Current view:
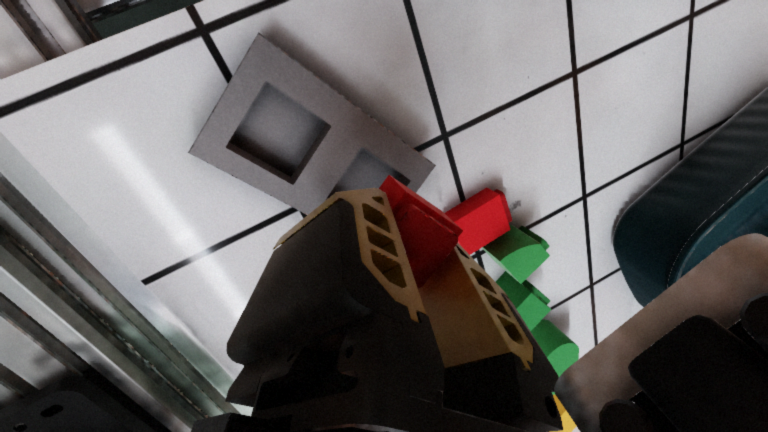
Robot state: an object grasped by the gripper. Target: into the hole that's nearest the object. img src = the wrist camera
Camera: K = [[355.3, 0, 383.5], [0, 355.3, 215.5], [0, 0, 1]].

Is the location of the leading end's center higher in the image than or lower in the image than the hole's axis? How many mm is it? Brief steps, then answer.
Leading end at (394,223), hole at (368,191)
Gap along the axis ≈ 54.4 mm
Pushed straight in, it lands at (361,183)
Its miss has a component of 8.2 px up in the image
Scale that way ≈ 1.68 px/mm
Offset = 8.2 / 1.68 = 4.9 mm
=> 4.9 mm higher

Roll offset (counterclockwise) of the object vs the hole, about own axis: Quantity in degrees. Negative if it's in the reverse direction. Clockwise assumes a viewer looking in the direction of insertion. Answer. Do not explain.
-1

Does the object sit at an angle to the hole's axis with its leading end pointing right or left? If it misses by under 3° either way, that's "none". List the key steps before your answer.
Leading end at (394,223)
20 mm back along its center line: (411,246)
If it were straight, that would be at (412,245)
The difference has a component of 0.8 px left
At about 2.5 px/mm, that's 0.8 / 2.5 = 0.3 mm
Its tail end leans asin(0.3 / 20) = 1° that way, so its leading end points right
=> none

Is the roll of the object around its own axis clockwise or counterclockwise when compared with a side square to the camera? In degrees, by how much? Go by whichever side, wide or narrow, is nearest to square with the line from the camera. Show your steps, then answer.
Across its leading end, its midline runs from (372,252) to (416,193)
Square to the camera, that would run from (364,245) to (424,201)
So it's rolled about 19° counterclockwise
=> 19° counterclockwise

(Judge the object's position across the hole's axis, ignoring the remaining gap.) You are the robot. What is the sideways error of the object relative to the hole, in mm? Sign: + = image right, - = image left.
-4.3 mm
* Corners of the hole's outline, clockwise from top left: (361,146), (411,180), (375,230), (323,202)
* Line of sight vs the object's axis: 33°
